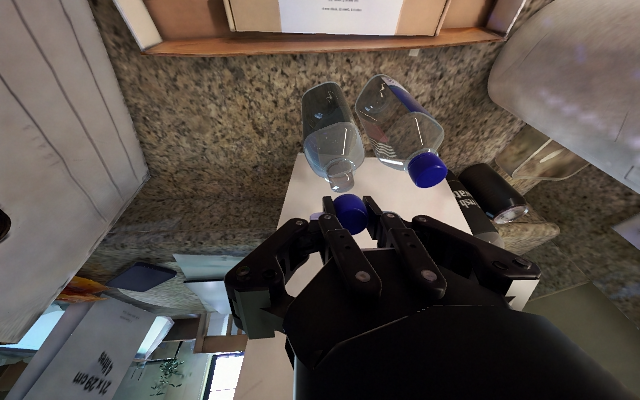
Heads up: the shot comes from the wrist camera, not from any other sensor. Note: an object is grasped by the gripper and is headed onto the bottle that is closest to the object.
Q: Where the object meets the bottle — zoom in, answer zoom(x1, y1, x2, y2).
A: zoom(310, 170, 410, 270)
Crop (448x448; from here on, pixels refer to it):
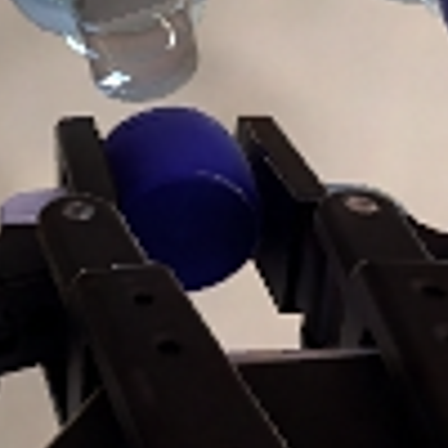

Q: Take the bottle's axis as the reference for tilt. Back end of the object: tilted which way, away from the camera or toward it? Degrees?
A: Toward the camera, 15°
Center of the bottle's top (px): (145, 66)
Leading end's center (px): (163, 166)
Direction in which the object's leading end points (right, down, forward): [-0.04, -0.55, 0.83]
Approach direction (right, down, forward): [-0.08, -0.75, 0.66]
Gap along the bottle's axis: 25.0 mm
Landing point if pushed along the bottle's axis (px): (143, 75)
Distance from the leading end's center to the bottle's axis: 2.8 mm
